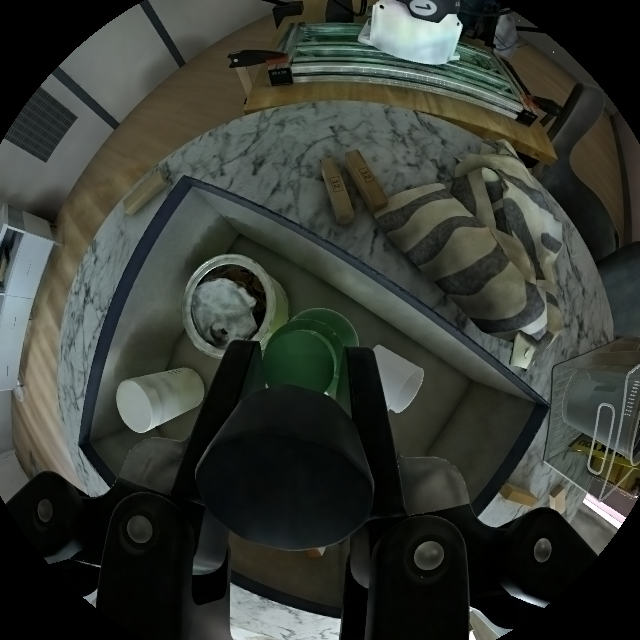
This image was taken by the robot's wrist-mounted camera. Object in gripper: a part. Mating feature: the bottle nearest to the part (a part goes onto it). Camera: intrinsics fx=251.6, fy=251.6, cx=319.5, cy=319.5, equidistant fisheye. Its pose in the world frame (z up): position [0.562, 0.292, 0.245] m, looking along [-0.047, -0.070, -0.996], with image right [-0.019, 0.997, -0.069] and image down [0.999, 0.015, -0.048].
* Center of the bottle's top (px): (297, 368)
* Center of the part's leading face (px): (291, 444)
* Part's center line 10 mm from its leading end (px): (284, 483)
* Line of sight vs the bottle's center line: 12 deg
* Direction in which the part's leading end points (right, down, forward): [0.00, -0.10, 1.00]
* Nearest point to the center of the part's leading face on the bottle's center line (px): (270, 391)
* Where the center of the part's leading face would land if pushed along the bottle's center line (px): (309, 401)
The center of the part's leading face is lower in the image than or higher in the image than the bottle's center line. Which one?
Lower
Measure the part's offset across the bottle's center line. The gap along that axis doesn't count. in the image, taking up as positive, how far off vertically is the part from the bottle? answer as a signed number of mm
-9 mm
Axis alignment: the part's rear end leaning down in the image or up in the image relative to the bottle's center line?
Down
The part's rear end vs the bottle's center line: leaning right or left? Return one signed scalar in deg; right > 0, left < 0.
4
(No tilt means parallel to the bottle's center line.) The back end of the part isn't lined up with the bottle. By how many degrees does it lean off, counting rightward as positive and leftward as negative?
+4°
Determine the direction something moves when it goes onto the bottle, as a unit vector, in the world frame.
[0.00, 0.00, -1.00]
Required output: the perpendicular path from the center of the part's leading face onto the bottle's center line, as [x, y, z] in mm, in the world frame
[-9.3, -3.4, 0.0]
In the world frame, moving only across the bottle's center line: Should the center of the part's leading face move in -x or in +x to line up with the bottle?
-x
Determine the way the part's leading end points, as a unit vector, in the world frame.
[-0.14, -0.07, -0.99]
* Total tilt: 9 deg
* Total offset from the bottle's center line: 10 mm
